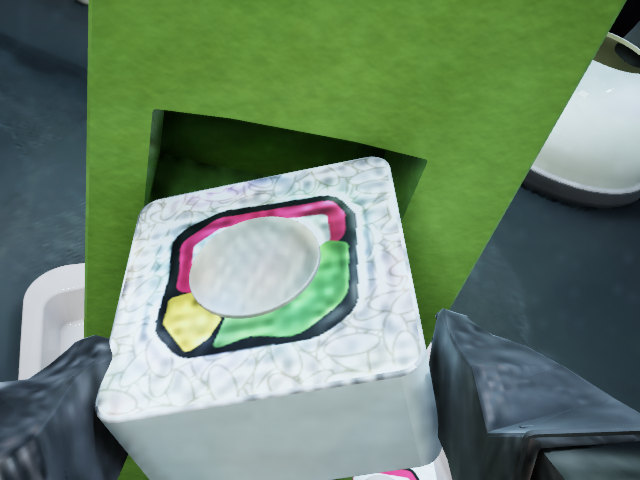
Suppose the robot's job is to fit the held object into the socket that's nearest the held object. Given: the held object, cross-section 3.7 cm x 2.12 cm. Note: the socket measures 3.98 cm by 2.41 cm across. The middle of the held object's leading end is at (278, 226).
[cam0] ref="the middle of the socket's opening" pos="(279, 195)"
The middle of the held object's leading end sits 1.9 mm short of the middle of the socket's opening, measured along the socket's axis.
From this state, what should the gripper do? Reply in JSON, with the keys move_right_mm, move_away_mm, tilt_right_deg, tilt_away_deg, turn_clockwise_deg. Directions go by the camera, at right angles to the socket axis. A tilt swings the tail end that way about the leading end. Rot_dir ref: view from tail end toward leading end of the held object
{"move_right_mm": 0.1, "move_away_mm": -4.6, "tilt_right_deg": -1, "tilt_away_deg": 0, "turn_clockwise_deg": 26}
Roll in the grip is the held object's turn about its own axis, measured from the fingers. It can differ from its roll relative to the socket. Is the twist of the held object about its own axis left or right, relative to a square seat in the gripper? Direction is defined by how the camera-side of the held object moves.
Left
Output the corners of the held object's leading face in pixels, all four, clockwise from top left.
(143, 200), (383, 152), (402, 250), (189, 289)
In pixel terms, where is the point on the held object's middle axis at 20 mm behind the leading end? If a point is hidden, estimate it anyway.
(278, 326)
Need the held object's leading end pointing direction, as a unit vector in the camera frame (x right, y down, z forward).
[-0.04, -0.68, 0.73]
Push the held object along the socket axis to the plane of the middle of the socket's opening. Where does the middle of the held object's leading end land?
(278, 218)
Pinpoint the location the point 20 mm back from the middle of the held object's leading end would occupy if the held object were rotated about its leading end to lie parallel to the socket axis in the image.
(276, 327)
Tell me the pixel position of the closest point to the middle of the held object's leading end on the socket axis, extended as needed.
(279, 203)
